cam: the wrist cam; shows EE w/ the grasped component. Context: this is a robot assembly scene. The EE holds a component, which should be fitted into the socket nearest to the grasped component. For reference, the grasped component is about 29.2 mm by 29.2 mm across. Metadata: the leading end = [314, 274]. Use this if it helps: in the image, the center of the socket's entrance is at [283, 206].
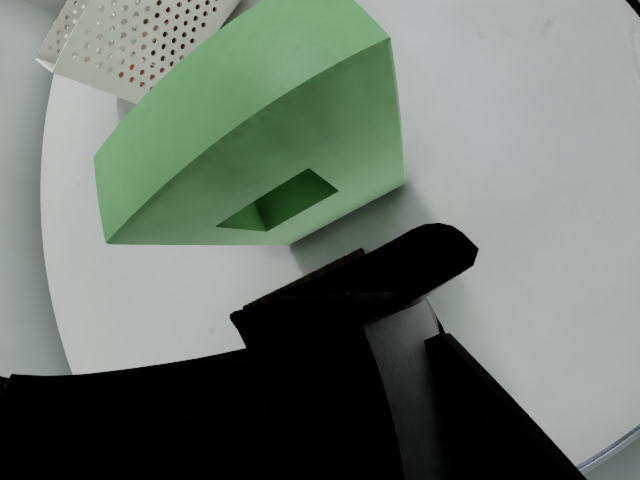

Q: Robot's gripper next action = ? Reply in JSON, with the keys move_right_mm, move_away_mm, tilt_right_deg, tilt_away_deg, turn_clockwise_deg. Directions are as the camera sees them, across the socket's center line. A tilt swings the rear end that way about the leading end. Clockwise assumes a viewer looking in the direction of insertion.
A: {"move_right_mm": -0.1, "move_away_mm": 8.7, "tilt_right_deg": -1, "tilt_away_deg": 0, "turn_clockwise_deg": -5}

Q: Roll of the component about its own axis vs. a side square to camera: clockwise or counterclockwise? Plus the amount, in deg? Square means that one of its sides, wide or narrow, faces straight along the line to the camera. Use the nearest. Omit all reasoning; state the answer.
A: Counterclockwise, 14 degrees

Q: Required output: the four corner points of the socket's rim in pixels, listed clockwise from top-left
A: [214, 226], [308, 167], [339, 190], [266, 231]

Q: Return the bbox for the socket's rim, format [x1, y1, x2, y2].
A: [214, 167, 339, 231]

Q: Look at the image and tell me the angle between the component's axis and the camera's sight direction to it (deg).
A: 87 degrees

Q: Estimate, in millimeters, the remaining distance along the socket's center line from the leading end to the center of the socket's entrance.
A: 23 mm

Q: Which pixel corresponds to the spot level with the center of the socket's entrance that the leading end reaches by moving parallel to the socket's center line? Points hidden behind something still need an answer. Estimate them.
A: [279, 197]
